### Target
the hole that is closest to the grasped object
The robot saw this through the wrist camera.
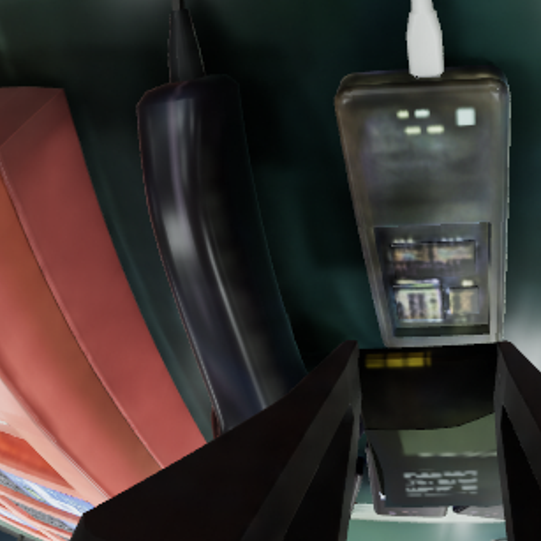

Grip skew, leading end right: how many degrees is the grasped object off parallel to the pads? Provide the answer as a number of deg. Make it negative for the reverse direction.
0

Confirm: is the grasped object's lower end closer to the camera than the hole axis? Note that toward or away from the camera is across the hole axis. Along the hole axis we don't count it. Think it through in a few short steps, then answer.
Leading end at (433, 422), hole at (437, 286)
Gap along the axis ≈ 57.2 mm
Pushed straight in, it lands at (434, 266)
Its miss has a component of 20.0 px closer to the camera
Scale that way ≈ 2.06 px/mm
Offset = 20.0 / 2.06 = 9.7 mm
=> yes

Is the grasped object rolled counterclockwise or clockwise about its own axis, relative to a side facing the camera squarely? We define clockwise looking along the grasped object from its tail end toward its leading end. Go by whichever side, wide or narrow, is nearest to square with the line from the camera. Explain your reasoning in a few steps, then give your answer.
Across its leading end, its midline runs from (368, 424) to (500, 418)
Square to the camera, that would run from (367, 420) to (500, 422)
So it's rolled about 5° counterclockwise
=> counterclockwise

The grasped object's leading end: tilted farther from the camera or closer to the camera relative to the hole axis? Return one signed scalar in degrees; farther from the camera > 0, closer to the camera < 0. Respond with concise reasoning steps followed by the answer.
Leading end at (433, 422)
10 mm back along its center line: (433, 452)
If it were straight, that would be at (433, 457)
The difference has a component of 4.0 px closer to the camera
At about 1.63 px/mm, that's 4.0 / 1.63 = 2.5 mm
Its tail end leans asin(2.5 / 10) = 14° that way, so its leading end points farther from the camera
=> 14
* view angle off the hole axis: 47°
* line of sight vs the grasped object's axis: 48°
